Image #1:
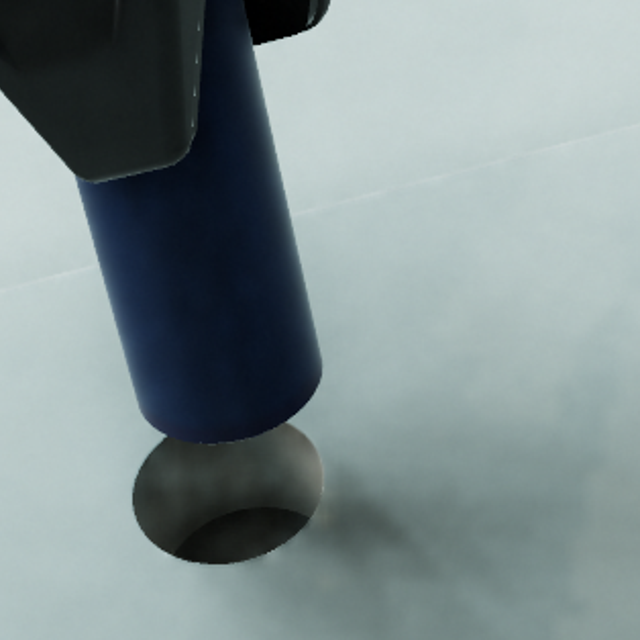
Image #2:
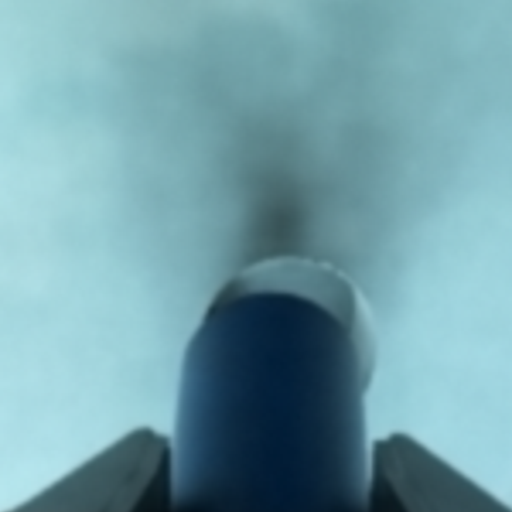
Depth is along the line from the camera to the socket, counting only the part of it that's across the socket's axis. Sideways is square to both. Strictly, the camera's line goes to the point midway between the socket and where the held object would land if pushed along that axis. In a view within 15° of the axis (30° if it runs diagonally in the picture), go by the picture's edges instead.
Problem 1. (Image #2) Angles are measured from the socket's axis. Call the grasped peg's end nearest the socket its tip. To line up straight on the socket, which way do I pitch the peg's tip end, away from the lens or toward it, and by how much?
Away from the lens, 3°
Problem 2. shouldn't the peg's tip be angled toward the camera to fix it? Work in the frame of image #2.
no
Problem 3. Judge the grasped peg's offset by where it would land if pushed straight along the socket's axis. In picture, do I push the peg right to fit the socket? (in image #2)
Yes
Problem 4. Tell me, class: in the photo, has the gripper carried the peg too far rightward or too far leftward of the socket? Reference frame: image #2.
It has carried it too far leftward.
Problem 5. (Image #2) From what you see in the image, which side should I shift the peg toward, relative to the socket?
The right
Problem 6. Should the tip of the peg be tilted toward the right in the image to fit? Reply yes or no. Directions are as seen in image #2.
no
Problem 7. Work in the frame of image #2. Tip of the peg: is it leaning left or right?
Right.
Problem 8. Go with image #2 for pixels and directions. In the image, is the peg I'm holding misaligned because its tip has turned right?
Yes
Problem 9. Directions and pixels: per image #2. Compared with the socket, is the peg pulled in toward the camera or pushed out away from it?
Pulled in
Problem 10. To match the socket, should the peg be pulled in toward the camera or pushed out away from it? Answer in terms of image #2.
Pushed out
